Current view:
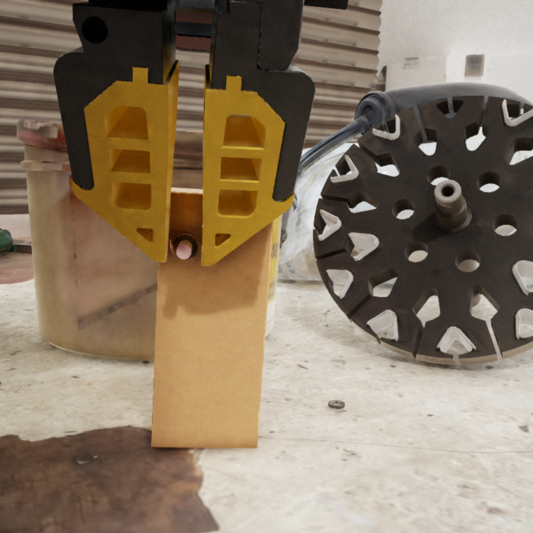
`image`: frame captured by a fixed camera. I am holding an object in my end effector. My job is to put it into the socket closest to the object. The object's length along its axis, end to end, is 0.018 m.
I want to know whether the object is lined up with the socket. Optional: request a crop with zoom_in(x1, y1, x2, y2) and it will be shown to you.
zoom_in(130, 180, 230, 280)
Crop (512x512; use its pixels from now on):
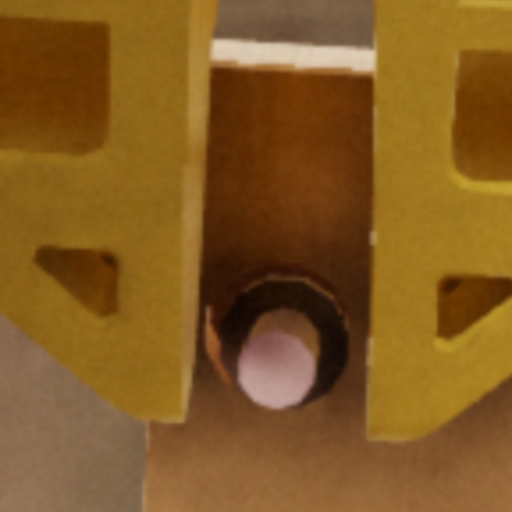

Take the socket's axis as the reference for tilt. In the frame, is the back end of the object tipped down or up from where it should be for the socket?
up

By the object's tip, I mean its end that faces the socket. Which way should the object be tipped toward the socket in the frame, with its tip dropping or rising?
rising

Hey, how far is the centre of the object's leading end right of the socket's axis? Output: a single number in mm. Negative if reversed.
0.5
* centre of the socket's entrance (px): [276, 332]
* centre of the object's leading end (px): [284, 339]
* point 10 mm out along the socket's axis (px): [275, 355]
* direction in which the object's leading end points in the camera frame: [-0.11, -0.13, 0.98]

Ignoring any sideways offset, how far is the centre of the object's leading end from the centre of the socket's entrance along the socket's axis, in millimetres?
Hard to tell from nearly end-on: about 0 to 15 mm. A side view would help.
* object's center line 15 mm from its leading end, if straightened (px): [283, 375]
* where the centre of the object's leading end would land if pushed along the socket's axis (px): [285, 333]
